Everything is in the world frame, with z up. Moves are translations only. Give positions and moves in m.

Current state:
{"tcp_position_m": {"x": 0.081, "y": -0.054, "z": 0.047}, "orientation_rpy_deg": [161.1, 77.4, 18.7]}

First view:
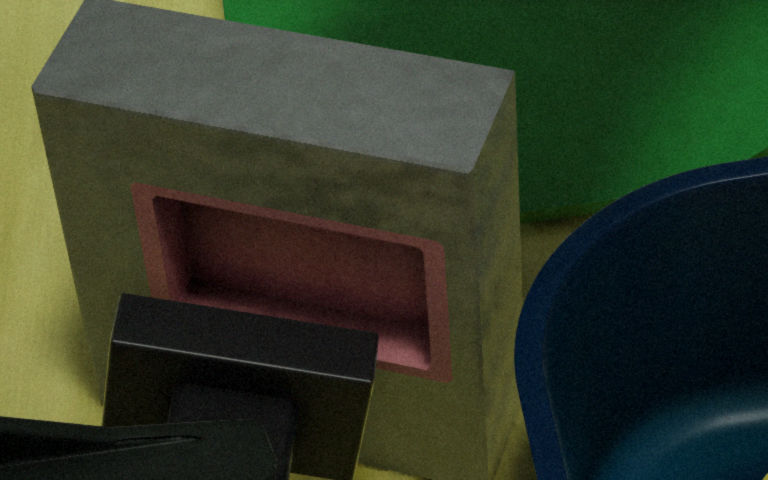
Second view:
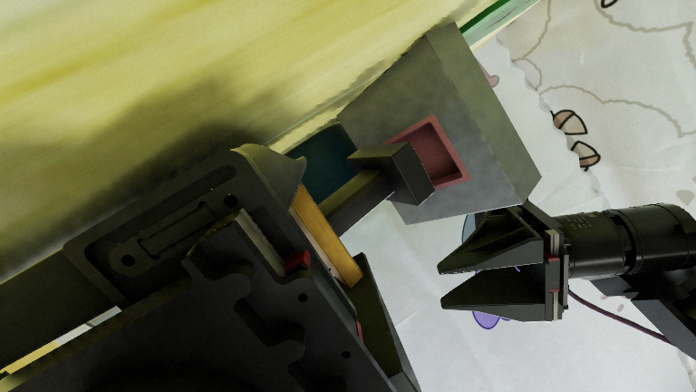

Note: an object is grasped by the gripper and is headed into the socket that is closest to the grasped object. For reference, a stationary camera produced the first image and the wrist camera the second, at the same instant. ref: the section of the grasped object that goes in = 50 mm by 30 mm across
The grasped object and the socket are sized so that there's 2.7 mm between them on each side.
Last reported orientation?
[161.1, 77.4, 18.7]

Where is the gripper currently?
{"x": 0.081, "y": -0.054, "z": 0.047}
